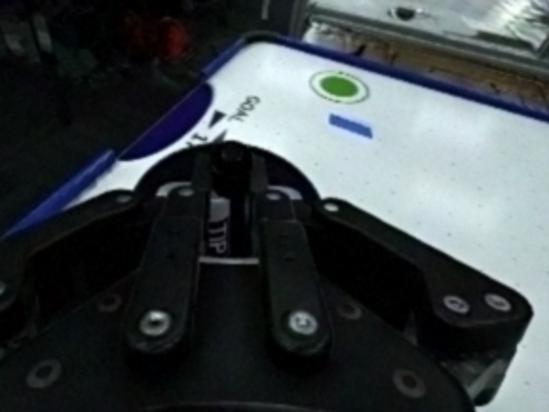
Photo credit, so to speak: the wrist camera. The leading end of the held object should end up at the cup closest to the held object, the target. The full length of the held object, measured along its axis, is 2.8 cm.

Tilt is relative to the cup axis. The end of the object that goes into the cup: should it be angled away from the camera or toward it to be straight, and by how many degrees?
Toward the camera, 18°
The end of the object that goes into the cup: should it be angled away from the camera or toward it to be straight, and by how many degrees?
Toward the camera, 18°
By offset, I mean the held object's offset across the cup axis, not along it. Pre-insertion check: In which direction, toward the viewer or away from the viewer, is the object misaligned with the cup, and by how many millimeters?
Away from the viewer, 8.6 mm
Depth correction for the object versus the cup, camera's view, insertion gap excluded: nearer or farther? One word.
nearer
